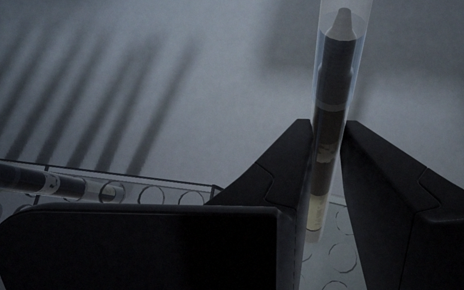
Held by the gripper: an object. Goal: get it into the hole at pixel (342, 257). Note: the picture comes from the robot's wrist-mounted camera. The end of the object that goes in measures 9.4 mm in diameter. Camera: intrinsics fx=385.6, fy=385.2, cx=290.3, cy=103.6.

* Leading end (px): [311, 233]
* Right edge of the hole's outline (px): [356, 257]
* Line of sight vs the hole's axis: 5 deg
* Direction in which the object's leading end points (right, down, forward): [-0.02, 0.66, 0.75]
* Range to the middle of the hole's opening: 17.7 cm

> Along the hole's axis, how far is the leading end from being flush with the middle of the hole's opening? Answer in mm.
Can't tell exactly from nearly end-on: probably 0 to 14 mm. A side view would help.
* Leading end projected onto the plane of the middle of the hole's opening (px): [311, 233]
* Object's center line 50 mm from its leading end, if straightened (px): [307, 234]

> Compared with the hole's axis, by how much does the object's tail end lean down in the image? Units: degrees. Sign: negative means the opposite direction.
-23

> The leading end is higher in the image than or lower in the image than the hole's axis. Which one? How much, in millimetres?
Higher, 9.8 mm

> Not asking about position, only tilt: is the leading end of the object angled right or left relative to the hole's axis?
Left
